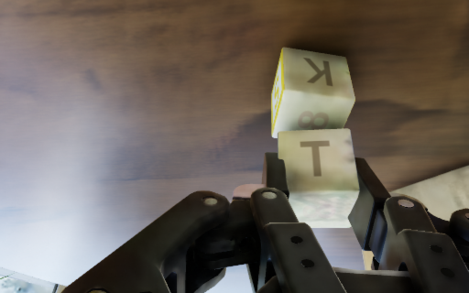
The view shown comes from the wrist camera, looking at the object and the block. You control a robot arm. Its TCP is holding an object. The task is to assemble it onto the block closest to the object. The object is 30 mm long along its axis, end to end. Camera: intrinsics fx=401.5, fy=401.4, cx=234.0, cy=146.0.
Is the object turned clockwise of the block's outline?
No.

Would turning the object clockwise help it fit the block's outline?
Yes.

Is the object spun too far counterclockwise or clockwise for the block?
Counterclockwise

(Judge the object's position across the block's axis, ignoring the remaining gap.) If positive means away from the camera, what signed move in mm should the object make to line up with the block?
-16.2 mm

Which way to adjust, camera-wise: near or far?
Near.

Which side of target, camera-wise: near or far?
Far.

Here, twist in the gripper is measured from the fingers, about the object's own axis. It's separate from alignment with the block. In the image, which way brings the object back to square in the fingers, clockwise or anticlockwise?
clockwise

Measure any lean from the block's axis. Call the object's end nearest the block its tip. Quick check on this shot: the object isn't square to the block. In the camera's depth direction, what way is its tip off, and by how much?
Toward the camera, 4°
